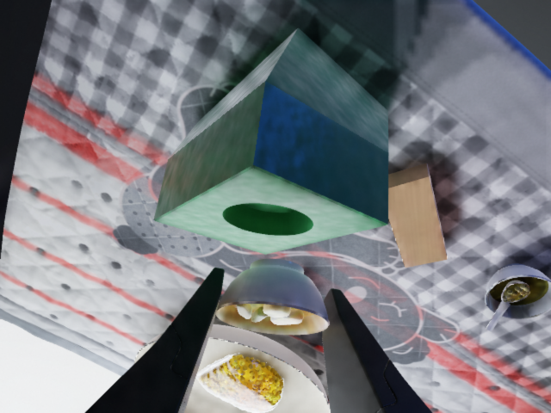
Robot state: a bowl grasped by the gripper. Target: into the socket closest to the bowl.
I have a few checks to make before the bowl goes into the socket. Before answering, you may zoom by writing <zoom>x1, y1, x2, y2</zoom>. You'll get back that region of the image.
<zoom>180, 130, 420, 370</zoom>
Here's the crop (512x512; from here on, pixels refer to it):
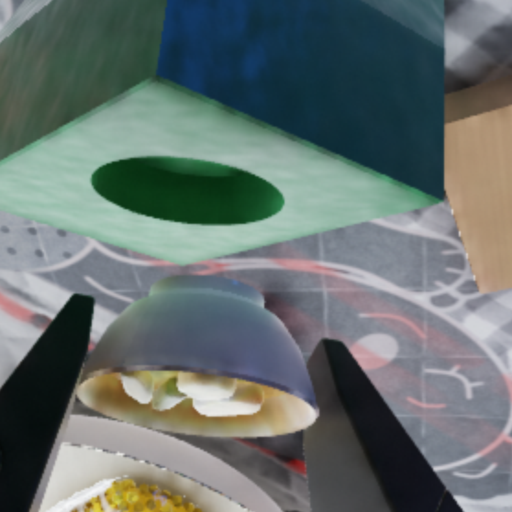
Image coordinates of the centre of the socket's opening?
[187, 194]
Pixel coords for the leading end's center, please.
[207, 297]
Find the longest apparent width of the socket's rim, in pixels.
194 px
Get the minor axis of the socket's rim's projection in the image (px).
65 px
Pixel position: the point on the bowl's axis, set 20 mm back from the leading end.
[195, 405]
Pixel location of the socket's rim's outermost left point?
[90, 182]
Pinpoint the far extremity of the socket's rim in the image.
[185, 223]
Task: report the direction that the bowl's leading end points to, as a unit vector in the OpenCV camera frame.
[0.10, -0.86, 0.50]
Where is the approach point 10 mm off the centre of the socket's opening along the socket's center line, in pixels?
[181, 239]
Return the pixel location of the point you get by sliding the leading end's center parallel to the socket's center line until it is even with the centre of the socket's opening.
[220, 173]
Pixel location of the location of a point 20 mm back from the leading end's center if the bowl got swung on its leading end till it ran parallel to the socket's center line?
[194, 408]
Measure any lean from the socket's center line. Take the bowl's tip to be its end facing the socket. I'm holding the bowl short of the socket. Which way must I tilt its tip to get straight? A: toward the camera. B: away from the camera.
A
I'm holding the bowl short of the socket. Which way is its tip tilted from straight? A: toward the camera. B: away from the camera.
B
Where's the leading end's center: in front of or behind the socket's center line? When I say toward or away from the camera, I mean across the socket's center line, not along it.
In front
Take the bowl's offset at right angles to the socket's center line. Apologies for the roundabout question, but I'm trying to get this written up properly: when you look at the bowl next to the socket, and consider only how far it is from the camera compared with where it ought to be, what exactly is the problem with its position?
It's too close to the camera
